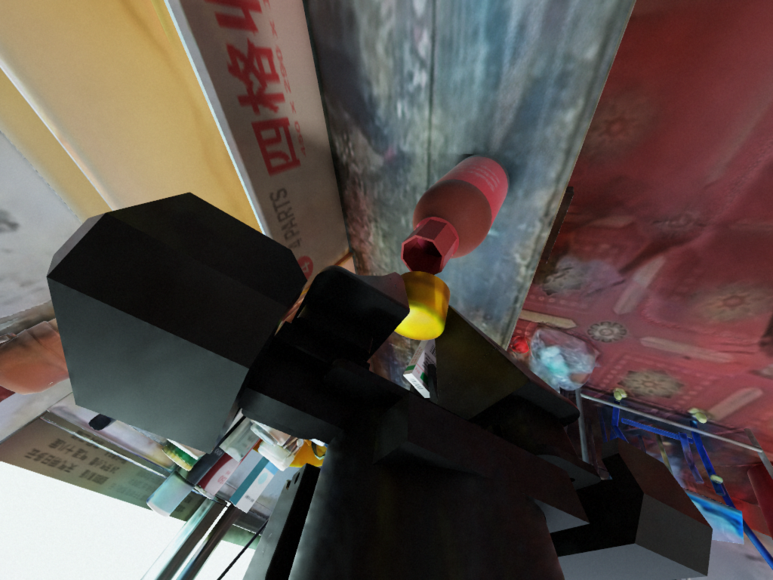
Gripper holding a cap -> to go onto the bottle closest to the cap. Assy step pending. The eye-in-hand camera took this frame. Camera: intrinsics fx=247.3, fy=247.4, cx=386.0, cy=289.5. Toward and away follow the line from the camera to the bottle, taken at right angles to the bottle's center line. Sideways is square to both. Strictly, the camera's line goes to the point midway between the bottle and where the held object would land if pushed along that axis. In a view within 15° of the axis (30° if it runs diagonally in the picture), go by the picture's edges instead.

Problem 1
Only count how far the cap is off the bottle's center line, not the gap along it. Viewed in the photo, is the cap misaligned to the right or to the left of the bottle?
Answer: Right
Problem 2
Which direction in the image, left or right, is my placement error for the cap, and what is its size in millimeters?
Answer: Right, 11.5 mm
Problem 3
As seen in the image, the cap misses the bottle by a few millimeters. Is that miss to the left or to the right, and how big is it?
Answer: To the right, 11.5 mm
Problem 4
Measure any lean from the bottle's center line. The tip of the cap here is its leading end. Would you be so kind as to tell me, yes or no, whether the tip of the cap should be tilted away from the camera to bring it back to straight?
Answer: Yes
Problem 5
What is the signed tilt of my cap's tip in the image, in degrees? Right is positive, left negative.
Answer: -13.7°
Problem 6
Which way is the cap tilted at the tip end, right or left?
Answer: Left
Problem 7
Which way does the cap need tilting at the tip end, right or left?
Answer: Right
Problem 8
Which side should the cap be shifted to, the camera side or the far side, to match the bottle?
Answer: The camera side, 13.7 mm.
